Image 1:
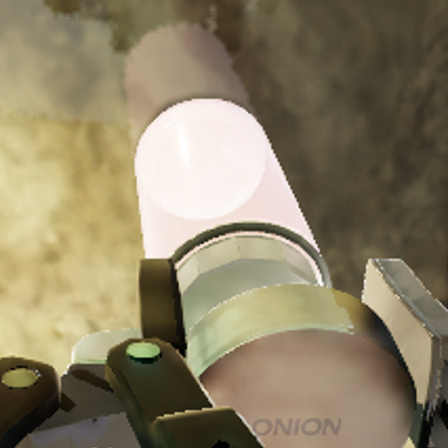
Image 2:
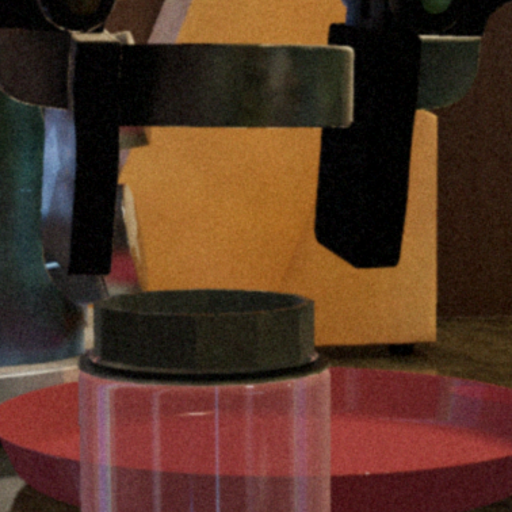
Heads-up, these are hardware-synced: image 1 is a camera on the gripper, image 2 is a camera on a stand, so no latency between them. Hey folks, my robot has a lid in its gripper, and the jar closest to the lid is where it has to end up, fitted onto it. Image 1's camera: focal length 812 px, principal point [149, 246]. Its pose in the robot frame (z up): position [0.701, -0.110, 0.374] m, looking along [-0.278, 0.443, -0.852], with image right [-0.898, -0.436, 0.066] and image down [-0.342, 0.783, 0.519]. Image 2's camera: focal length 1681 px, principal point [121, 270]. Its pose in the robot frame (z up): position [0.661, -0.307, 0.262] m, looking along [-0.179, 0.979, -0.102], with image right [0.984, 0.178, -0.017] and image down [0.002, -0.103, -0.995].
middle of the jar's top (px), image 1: [248, 326]
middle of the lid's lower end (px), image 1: [282, 378]
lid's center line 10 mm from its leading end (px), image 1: [292, 414]
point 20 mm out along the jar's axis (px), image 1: [265, 385]
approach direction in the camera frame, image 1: [-0.07, -0.52, 0.85]
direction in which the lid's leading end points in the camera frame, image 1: [-0.05, -0.51, 0.86]
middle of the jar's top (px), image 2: [202, 301]
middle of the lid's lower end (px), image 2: [217, 125]
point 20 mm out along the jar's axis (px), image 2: [201, 183]
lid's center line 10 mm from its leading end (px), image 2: [218, 63]
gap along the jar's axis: 30.0 mm
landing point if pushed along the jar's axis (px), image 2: [219, 308]
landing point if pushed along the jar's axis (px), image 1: [254, 288]
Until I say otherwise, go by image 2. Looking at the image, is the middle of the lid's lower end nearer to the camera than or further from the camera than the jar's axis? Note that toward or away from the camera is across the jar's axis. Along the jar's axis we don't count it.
nearer
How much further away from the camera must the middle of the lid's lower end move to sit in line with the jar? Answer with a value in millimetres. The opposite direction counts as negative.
10.0
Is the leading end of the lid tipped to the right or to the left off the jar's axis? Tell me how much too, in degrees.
left, 1°
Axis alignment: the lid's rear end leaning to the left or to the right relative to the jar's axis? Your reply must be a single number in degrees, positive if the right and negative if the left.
1
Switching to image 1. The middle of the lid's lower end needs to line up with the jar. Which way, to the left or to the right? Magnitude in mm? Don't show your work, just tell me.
left, 3.5 mm
